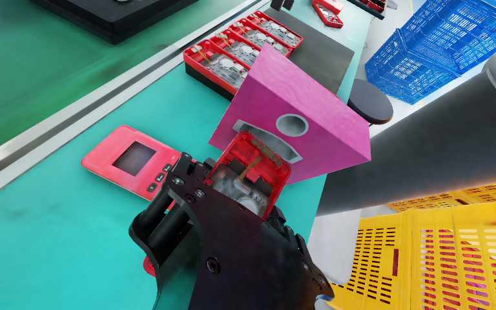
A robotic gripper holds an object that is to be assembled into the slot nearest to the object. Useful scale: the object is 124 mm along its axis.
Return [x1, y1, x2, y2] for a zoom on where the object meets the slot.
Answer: [220, 120, 340, 240]
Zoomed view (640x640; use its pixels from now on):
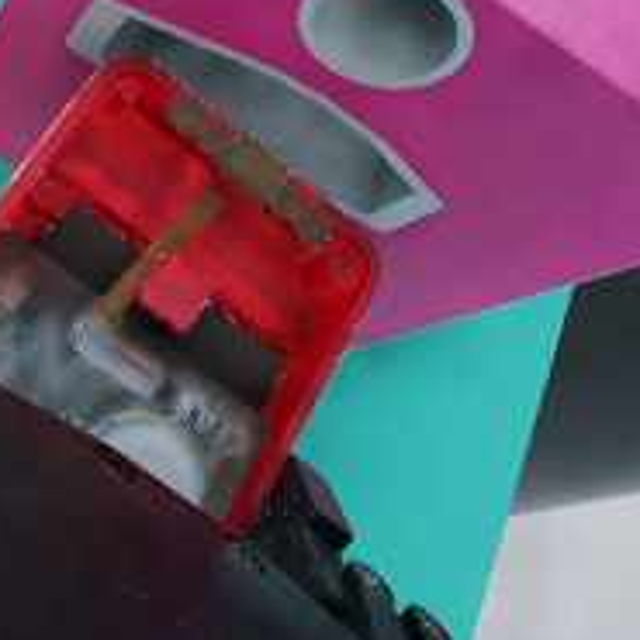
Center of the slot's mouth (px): [266, 117]
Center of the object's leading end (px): [252, 156]
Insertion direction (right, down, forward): [0.31, -0.81, 0.49]
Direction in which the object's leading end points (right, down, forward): [0.52, -0.77, 0.37]
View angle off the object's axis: 63 degrees
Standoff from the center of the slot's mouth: 9 mm
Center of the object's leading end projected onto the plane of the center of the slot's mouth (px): [265, 118]
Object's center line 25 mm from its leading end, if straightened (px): [213, 277]
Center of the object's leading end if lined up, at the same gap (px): [254, 155]

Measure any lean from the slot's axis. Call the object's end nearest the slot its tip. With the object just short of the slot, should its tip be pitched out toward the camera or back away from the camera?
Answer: Back away from the camera

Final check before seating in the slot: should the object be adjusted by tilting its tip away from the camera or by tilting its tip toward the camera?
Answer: It should be adjusted by tilting its tip 6° away from the camera.

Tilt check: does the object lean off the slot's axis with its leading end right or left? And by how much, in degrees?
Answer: 13 degrees right

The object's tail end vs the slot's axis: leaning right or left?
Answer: Left

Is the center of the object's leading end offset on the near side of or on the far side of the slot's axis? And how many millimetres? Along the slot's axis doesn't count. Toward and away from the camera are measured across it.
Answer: 0 mm
